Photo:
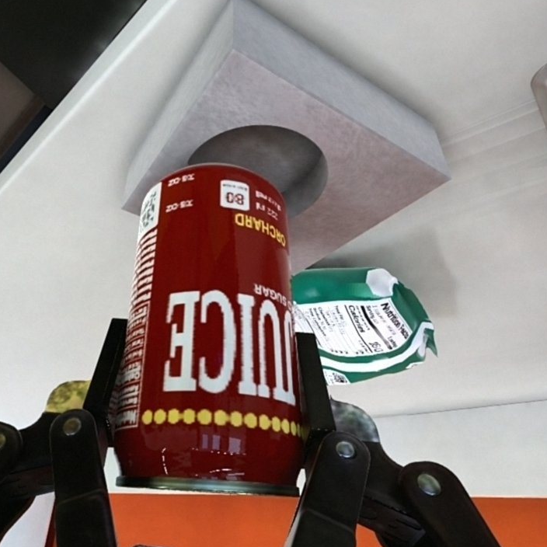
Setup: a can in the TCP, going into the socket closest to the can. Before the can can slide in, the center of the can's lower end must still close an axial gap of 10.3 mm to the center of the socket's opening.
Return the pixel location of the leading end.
(213, 203)
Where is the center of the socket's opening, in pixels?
(253, 183)
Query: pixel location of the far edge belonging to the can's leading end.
(215, 236)
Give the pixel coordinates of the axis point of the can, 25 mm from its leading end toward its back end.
(212, 256)
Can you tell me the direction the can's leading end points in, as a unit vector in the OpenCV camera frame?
[0.05, -0.88, 0.46]
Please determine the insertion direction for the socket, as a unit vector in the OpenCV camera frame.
[0.07, -0.86, 0.51]
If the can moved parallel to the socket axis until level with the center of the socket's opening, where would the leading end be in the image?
(214, 184)
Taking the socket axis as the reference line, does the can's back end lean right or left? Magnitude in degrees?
1 degree right
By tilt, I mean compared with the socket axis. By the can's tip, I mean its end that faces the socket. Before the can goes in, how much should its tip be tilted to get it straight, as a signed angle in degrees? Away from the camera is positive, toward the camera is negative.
+3°
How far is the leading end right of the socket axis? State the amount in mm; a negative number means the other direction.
-16.4
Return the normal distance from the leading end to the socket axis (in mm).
16.4
